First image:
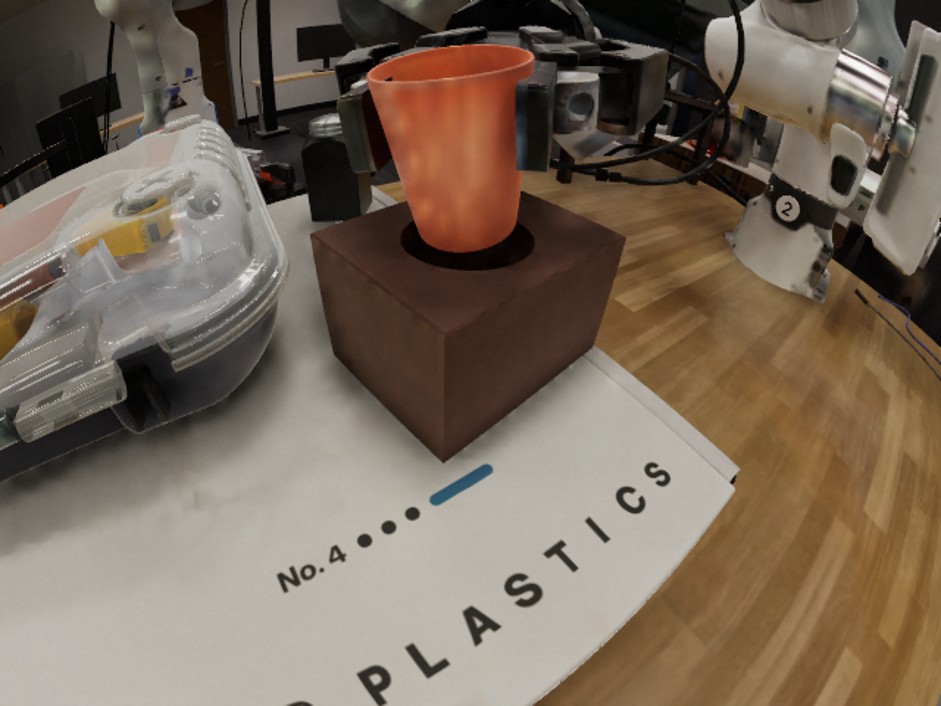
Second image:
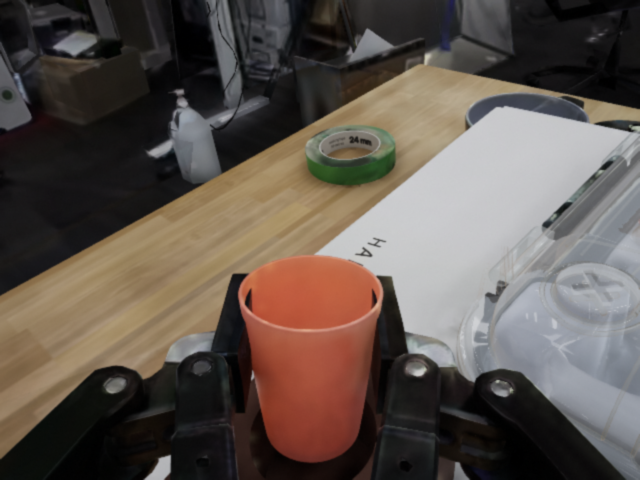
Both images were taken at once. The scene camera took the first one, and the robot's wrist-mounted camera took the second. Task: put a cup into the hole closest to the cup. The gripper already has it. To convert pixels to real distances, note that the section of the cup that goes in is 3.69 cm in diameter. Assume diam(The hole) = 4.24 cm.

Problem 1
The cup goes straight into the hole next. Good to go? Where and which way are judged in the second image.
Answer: No. Swing the cup's rear end 7.0° to the left and 11.0° toward the viewer, pivoting on its lower end. Then guide it straight in.
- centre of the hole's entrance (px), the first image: (467, 235)
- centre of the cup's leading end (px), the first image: (467, 224)
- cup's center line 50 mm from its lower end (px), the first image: (450, 67)
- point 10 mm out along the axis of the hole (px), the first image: (469, 206)
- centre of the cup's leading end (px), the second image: (313, 427)
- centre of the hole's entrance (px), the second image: (312, 431)
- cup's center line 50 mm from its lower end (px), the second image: (311, 294)
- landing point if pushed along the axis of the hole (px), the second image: (314, 433)
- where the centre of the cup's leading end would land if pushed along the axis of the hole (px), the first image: (466, 234)
